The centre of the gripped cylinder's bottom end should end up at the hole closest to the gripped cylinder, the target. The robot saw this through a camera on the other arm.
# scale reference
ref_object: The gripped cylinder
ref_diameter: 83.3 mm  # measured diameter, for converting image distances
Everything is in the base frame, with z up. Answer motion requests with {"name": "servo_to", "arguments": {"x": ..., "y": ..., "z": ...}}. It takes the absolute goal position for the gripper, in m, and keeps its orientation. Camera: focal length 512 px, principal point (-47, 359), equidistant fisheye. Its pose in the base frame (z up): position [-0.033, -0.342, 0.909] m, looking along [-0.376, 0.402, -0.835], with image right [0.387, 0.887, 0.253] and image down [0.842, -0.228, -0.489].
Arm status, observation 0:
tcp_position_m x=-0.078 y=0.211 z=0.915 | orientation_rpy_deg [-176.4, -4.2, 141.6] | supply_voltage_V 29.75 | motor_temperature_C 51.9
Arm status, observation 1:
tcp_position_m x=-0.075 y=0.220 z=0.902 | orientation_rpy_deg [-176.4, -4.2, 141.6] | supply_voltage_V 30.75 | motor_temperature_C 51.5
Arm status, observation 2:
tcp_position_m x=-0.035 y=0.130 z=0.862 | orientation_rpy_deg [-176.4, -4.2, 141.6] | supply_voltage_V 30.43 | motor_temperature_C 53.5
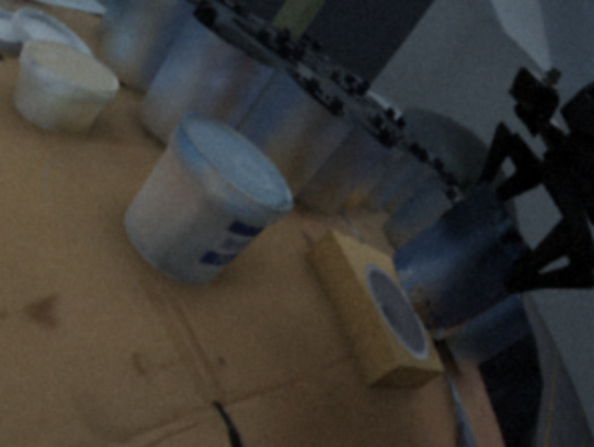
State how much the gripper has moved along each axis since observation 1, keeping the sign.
x=0.040 y=-0.090 z=-0.040
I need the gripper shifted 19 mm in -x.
{"name": "servo_to", "arguments": {"x": -0.054, "y": 0.130, "z": 0.862}}
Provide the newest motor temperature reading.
53.5 C
